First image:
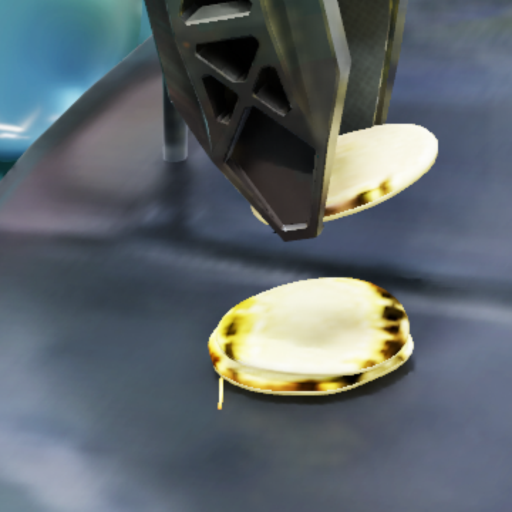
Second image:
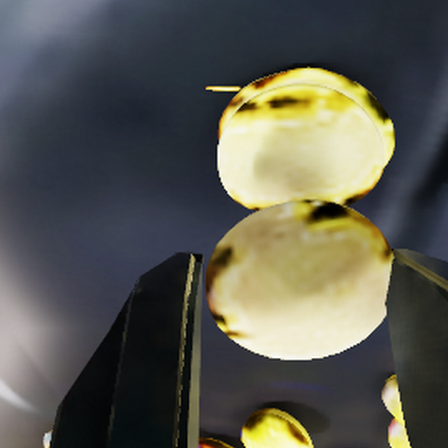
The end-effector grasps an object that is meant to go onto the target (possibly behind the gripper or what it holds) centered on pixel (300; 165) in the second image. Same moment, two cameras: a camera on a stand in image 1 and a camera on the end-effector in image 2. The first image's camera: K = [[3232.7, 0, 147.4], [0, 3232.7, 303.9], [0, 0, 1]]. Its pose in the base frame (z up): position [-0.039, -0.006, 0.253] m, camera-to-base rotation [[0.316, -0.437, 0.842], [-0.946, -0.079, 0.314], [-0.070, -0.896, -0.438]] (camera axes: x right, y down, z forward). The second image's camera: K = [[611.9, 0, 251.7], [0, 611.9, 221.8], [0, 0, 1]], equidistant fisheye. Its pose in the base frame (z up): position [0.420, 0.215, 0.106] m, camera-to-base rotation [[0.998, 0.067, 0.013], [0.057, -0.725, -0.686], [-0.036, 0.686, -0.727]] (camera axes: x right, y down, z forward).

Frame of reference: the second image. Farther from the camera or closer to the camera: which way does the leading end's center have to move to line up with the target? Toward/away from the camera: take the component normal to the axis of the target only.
closer

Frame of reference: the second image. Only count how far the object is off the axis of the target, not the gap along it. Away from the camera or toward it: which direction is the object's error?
Away from the camera.

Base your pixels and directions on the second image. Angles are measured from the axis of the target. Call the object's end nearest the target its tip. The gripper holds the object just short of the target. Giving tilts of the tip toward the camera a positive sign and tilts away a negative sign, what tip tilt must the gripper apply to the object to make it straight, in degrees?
+17°

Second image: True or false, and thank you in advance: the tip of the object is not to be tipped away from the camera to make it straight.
True
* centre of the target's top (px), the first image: [318, 319]
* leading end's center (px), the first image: [347, 183]
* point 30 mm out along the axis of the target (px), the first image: [310, 157]
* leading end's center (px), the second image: [302, 280]
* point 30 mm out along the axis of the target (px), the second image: [304, 277]
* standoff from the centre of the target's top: 25.5 mm
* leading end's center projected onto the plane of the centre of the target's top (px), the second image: [300, 188]
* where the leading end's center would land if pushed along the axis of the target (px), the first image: [354, 321]

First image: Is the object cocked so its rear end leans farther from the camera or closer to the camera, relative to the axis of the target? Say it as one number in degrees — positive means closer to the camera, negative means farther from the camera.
-3

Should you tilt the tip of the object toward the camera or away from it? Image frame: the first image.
away
